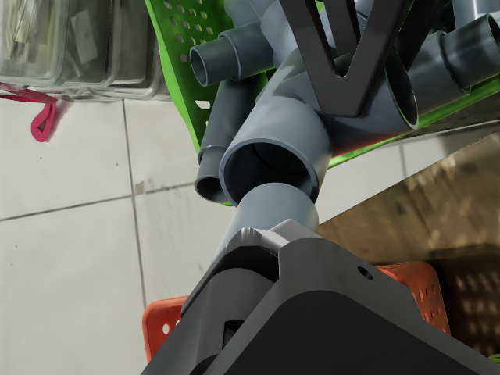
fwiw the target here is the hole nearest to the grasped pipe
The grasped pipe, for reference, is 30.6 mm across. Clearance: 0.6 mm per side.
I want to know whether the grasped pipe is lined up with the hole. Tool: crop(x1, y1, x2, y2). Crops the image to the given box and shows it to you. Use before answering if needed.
crop(170, 40, 400, 270)
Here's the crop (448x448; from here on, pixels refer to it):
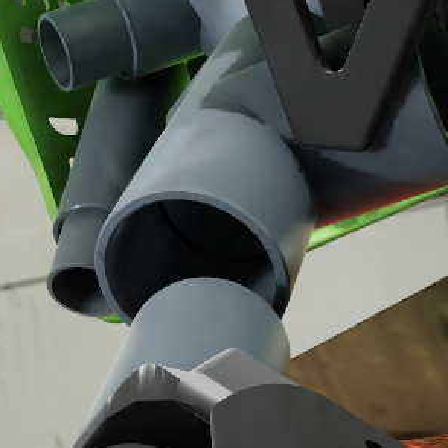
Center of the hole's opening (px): (189, 277)
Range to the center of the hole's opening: 21.3 cm
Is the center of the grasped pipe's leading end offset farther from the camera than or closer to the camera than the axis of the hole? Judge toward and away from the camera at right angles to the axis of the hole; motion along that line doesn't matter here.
Farther
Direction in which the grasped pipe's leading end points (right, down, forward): [0.15, -0.33, 0.93]
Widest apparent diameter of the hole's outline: 174 px
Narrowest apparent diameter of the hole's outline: 139 px
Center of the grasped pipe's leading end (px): (208, 354)
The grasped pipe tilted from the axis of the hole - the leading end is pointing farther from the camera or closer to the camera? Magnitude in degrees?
Farther, 17°
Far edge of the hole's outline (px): (162, 339)
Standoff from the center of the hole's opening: 7.2 mm
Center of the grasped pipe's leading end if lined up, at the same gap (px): (179, 298)
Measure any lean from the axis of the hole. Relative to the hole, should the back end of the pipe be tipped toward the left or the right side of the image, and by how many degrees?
Toward the left side, 2 degrees
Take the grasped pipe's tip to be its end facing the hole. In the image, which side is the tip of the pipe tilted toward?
Left
